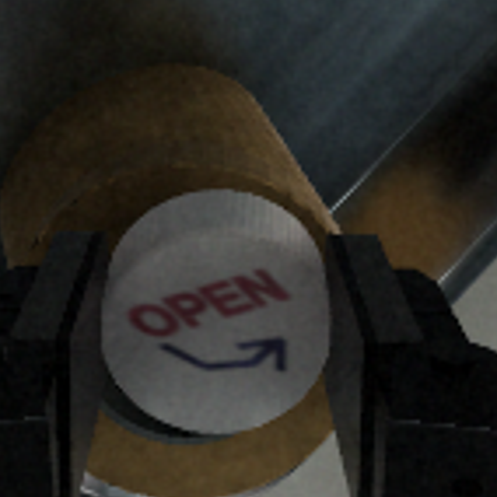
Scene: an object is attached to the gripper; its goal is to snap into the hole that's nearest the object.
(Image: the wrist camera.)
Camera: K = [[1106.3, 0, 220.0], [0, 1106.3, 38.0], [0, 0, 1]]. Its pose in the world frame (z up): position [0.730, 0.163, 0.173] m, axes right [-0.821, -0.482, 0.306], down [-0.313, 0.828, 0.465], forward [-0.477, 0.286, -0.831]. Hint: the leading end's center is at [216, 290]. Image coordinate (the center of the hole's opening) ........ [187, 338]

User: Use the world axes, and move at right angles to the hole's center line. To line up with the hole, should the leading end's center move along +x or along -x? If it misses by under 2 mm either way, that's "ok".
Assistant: ok
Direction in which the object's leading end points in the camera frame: [0.01, -0.25, 0.97]
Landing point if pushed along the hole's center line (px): [215, 258]

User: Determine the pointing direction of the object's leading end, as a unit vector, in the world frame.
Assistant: [-0.39, 0.06, -0.92]

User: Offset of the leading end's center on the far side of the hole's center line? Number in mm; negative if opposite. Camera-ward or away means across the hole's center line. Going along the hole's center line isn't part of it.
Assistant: -13

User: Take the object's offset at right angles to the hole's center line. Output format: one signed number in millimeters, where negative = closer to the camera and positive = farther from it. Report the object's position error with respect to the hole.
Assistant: -13

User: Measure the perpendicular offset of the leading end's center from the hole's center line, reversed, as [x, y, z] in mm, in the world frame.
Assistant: [-1.5, 13.6, 2.9]

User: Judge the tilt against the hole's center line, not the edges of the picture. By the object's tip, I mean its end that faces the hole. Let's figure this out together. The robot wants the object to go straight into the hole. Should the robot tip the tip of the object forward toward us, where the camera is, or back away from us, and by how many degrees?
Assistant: Back away from us, 5 degrees.

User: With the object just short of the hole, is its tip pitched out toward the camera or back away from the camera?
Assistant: Out toward the camera
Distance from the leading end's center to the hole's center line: 14 mm
